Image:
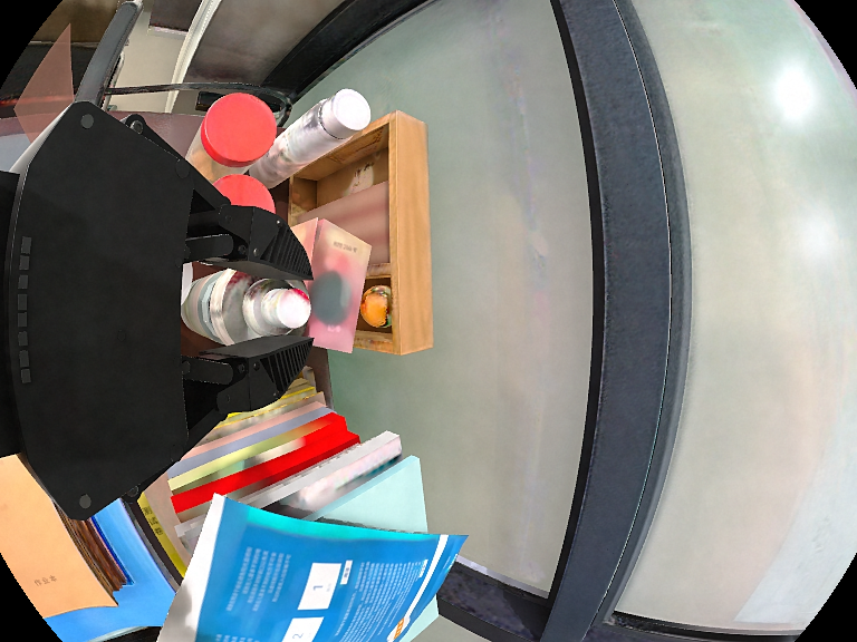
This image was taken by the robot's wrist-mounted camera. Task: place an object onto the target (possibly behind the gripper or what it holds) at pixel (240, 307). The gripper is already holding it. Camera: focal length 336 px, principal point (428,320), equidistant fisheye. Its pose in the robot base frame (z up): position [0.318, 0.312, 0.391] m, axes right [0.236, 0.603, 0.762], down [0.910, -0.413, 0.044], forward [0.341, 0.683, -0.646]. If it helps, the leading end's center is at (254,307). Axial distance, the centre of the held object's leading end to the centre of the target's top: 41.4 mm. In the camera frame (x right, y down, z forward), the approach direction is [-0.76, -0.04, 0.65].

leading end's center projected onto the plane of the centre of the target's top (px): (236,306)
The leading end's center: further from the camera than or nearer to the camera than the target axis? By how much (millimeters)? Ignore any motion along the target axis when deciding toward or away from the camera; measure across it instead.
nearer, 3.6 mm
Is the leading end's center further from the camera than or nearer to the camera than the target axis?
nearer
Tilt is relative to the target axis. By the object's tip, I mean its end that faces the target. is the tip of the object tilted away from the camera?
no
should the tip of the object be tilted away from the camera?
yes
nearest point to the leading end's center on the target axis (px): (259,308)
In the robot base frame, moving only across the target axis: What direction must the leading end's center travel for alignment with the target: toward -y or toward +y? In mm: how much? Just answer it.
+y, 3.0 mm
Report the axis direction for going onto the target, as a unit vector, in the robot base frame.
[0.00, 0.00, -1.00]
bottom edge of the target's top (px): (240,344)
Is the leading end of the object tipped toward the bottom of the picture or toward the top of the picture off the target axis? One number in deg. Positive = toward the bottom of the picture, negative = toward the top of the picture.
0
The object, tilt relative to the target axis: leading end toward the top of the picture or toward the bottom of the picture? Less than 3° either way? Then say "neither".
neither
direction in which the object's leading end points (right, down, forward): [-0.78, -0.04, 0.62]
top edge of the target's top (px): (242,271)
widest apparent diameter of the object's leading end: 96 px
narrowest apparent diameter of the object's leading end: 85 px
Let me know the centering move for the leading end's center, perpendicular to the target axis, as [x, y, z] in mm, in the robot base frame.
[2.0, 3.0, 0.0]
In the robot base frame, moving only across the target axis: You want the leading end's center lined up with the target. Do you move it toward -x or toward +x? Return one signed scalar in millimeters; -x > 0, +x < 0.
-2.0
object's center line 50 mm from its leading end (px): (289,308)
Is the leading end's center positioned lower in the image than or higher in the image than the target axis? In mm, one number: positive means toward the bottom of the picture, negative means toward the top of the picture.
-0.5
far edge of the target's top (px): (272,308)
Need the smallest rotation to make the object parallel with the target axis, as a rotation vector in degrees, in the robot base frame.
[2, -1, 0]
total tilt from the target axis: 2°
